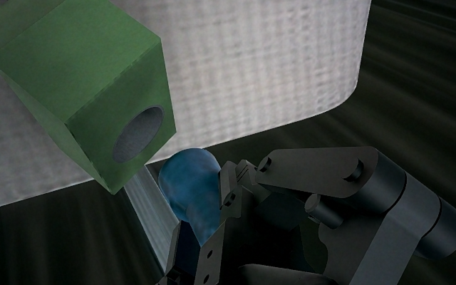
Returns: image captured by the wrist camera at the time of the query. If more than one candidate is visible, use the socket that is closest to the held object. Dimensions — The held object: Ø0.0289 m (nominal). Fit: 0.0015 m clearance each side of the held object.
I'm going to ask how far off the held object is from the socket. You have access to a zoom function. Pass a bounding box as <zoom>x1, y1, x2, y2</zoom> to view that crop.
<zoom>100, 75, 310, 285</zoom>
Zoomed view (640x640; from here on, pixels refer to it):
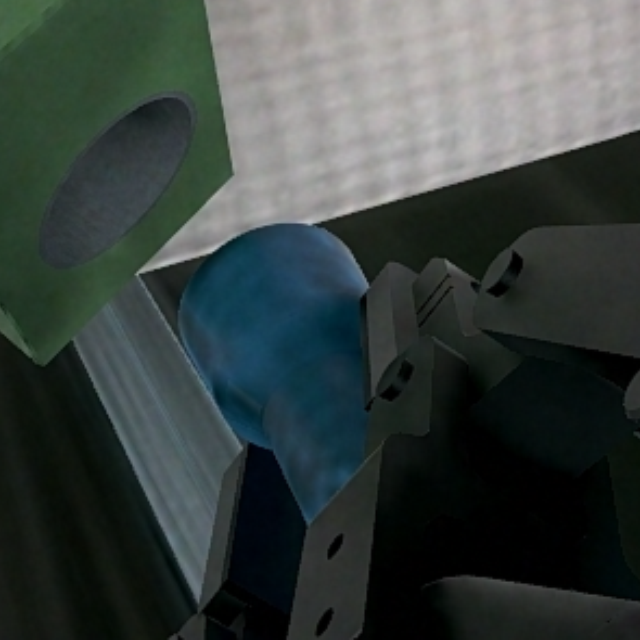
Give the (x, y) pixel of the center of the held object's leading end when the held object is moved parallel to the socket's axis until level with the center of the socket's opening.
x=120, y=181
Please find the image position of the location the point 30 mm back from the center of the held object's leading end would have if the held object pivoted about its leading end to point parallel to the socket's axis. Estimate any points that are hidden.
x=422, y=424
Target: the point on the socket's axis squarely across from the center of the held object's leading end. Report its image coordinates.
x=270, y=301
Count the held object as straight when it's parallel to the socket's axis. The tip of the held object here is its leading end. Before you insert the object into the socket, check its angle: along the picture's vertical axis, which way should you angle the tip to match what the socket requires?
Down
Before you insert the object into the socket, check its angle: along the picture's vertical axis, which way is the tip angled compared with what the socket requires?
Up
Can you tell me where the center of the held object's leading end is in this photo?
x=270, y=301
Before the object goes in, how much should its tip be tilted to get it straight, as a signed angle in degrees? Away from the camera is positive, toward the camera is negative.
-35.7°
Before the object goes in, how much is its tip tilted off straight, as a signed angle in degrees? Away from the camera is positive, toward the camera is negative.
+35.7°
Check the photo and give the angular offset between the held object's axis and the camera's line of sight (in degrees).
40.9 deg
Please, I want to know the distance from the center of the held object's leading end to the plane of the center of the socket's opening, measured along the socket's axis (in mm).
32 mm
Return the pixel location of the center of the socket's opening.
x=121, y=180
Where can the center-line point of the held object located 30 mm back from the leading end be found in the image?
x=339, y=429
